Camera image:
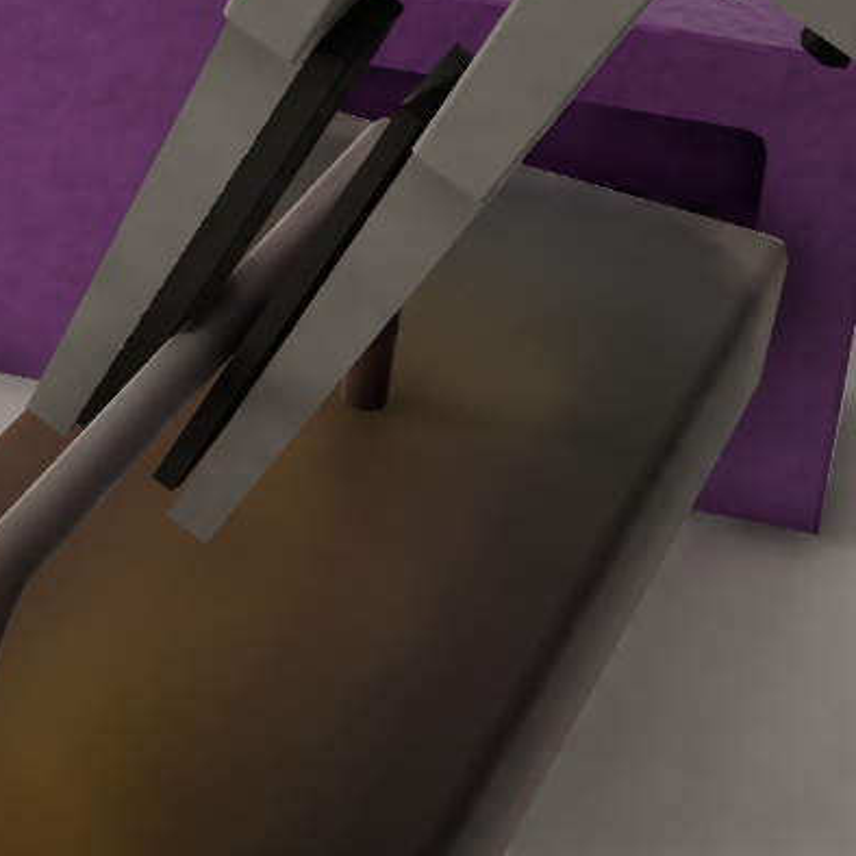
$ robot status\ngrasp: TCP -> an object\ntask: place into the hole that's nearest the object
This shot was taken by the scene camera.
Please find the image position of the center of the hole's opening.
x=501, y=172

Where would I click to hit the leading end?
x=537, y=242

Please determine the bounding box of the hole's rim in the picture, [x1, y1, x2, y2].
[250, 45, 770, 299]

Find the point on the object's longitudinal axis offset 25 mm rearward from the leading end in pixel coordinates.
x=474, y=327

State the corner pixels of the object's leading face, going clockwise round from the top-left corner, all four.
x=322, y=102, x=793, y=236, x=757, y=386, x=298, y=248

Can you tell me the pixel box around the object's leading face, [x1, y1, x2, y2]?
[298, 102, 793, 386]

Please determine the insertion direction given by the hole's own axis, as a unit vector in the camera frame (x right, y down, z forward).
[0.28, -0.50, 0.82]

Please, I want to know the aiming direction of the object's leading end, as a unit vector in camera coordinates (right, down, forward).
[0.38, -0.36, 0.85]

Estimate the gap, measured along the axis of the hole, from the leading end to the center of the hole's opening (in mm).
6.4

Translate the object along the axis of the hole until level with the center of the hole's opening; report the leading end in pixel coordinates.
x=547, y=215

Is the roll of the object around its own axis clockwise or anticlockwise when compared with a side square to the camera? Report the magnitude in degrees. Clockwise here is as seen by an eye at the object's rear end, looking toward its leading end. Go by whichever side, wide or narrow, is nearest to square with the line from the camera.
23° anticlockwise

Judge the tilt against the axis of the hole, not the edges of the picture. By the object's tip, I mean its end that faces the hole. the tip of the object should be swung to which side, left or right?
left

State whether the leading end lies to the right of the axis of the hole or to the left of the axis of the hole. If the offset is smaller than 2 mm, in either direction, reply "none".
Right

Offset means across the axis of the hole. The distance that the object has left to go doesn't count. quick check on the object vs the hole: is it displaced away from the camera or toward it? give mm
away from the camera, 3.4 mm

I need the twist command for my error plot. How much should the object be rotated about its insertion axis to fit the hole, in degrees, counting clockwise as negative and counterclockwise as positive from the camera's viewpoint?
3°

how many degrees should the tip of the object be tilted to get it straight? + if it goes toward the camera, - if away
+6°

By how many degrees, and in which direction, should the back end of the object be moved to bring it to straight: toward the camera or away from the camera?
6°, away from the camera

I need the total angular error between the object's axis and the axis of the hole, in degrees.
10
